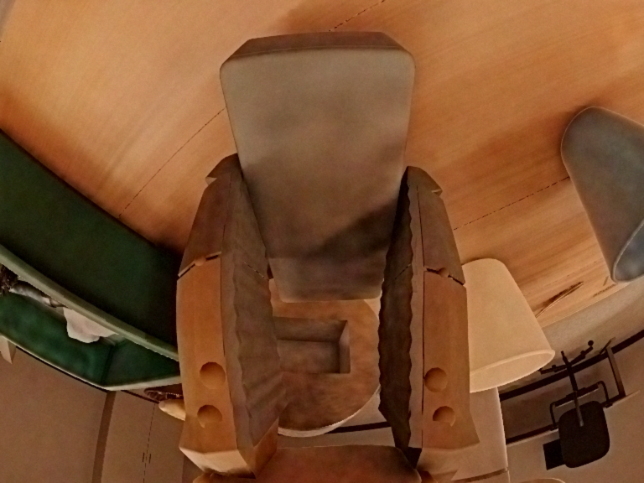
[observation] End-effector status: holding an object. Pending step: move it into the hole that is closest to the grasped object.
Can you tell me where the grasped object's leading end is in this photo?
[329, 276]

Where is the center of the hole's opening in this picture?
[303, 344]

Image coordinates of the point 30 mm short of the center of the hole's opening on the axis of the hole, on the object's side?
[306, 322]

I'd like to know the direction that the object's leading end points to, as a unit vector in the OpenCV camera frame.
[0.05, 0.66, 0.75]

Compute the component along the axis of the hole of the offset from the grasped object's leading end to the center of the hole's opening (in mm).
28.5

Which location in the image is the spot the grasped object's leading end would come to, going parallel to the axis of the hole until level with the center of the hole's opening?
[323, 301]

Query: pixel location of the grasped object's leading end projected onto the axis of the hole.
[306, 323]

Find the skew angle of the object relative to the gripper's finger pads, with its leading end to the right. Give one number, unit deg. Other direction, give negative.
2

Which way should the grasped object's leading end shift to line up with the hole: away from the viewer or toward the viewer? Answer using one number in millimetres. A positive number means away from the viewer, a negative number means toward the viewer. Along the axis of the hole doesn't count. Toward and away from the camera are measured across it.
-31.6

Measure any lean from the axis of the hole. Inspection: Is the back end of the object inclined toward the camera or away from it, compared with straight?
The back end is inclined 2° toward the camera.
